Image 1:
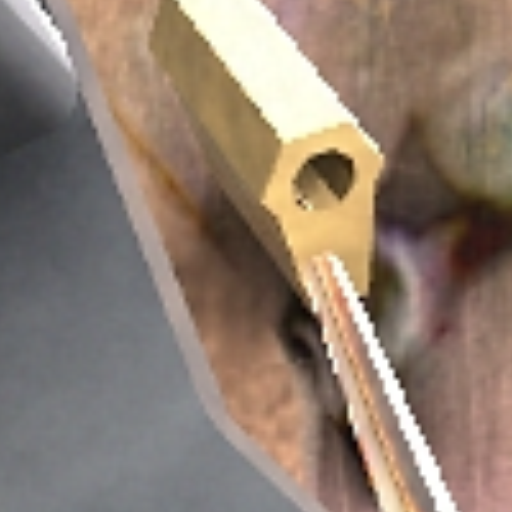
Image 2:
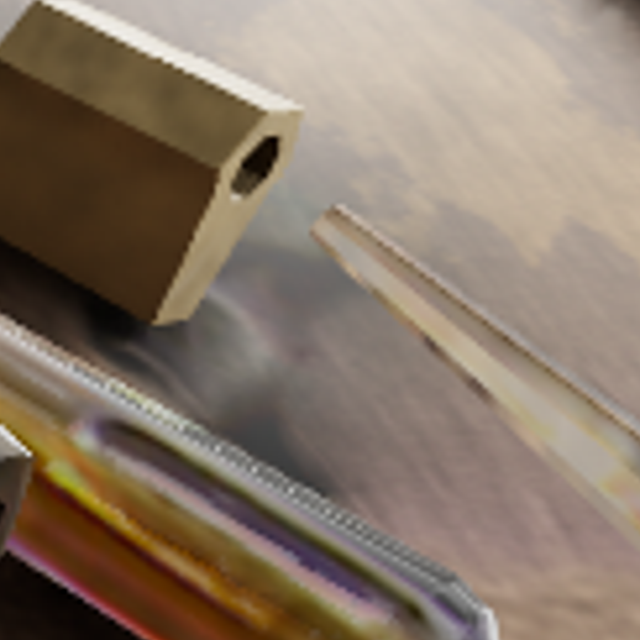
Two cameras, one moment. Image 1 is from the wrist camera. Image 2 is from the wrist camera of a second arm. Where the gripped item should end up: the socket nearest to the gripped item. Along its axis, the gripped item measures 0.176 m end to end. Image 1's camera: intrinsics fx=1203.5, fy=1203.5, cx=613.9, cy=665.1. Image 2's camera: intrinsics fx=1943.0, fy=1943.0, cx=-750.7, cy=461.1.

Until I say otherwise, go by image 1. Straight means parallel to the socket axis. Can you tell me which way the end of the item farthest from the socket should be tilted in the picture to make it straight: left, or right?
Right

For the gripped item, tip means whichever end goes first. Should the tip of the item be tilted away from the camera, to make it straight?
Yes

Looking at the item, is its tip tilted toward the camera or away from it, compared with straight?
toward

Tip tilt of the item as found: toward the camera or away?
As found, the tip is tilted 4° toward the camera.

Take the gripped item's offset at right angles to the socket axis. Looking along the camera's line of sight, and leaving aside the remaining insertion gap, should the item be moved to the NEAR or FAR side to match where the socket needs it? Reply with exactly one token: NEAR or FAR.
FAR

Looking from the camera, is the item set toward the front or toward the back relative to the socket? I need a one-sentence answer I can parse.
It is set toward the front.

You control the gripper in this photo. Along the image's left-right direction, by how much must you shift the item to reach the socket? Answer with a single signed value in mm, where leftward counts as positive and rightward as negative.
-8.6 mm

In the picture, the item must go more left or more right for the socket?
More right
